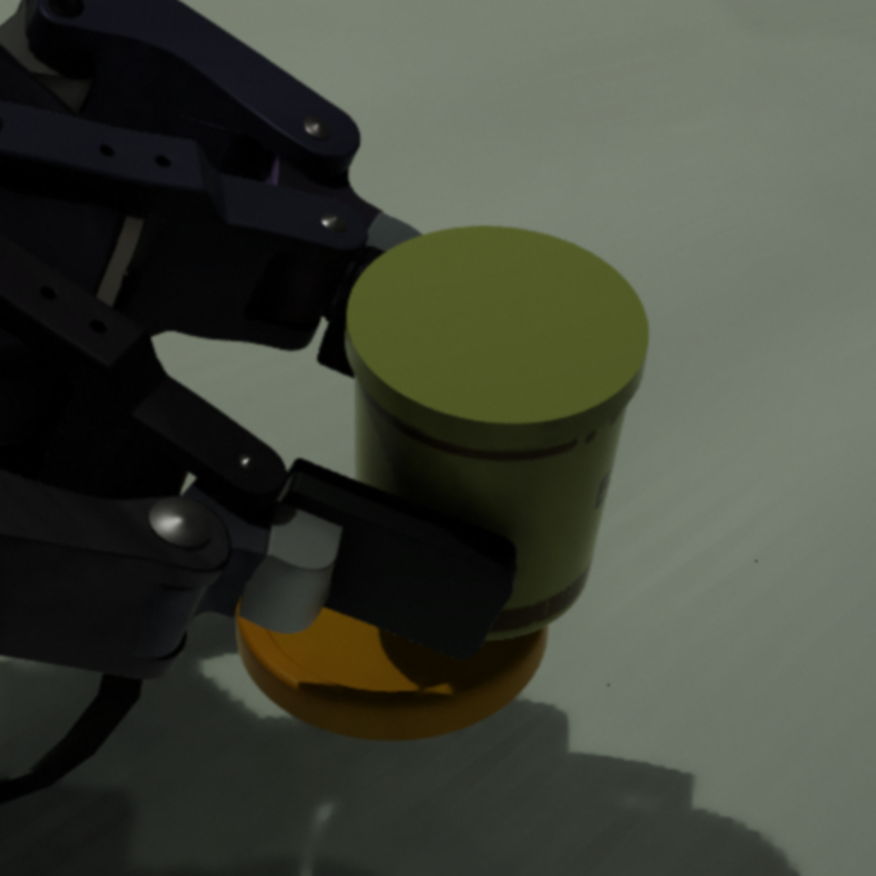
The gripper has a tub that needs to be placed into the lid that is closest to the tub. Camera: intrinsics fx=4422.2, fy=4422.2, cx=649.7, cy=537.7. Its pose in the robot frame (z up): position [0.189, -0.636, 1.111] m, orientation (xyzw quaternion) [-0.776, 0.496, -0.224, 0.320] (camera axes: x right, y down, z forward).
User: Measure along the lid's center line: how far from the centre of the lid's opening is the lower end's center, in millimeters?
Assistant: 7 mm
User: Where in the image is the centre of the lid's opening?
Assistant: [392, 595]
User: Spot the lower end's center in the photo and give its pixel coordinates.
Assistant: [472, 563]
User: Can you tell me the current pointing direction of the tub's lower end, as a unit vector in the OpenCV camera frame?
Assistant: [-0.10, 0.73, 0.68]
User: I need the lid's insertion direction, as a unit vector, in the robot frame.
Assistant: [0.00, 0.00, -1.00]
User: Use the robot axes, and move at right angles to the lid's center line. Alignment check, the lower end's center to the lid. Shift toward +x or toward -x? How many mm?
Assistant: -x, 6 mm
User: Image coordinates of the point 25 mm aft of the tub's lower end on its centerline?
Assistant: [483, 447]
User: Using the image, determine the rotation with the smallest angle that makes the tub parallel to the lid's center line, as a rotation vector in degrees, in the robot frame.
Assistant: [-3, -3, 0]
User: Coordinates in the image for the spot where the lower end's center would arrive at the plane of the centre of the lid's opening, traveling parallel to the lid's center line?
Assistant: [472, 593]
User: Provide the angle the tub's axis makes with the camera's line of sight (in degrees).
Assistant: 47 degrees
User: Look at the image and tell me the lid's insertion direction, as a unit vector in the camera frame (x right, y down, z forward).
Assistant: [-0.03, 0.72, 0.69]
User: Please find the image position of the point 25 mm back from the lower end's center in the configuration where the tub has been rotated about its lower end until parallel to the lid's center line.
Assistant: [472, 448]
